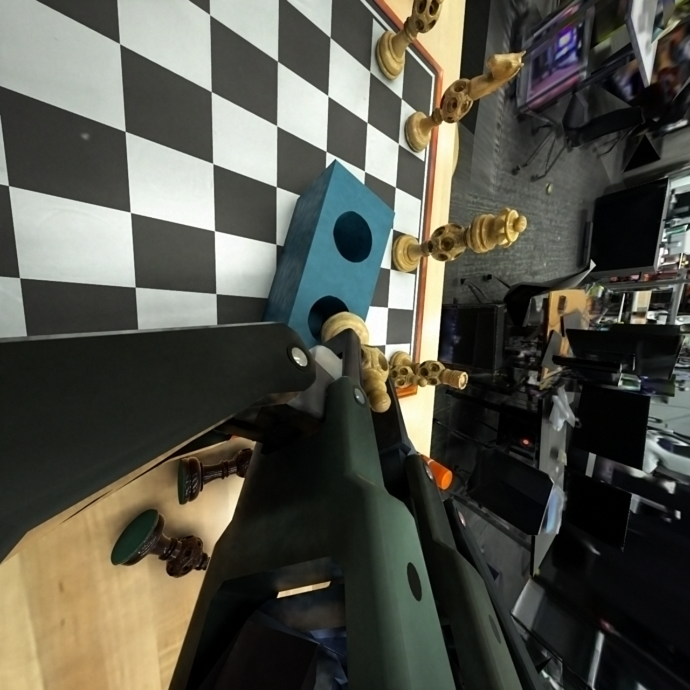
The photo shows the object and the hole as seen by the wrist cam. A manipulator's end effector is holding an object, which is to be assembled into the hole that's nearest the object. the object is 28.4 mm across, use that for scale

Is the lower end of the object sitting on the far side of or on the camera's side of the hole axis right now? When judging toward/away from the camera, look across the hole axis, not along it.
far side

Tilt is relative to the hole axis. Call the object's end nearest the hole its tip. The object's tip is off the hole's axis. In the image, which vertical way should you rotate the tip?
Down

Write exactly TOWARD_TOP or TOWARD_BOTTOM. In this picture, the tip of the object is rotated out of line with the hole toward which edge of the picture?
TOWARD_TOP

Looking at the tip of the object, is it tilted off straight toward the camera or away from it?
Away

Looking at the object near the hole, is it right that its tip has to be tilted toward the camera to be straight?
Yes

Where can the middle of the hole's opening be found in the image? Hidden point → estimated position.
(330, 320)

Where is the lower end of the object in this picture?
(343, 335)

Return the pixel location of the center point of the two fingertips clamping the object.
(351, 365)

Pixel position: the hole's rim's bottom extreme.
(327, 345)

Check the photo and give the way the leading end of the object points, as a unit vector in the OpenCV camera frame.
[-0.18, -0.37, 0.91]

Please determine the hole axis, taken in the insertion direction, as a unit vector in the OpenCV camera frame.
[-0.57, -0.12, 0.82]

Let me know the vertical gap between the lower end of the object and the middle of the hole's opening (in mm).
8 mm

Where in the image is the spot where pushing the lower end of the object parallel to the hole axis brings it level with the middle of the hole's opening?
(336, 334)
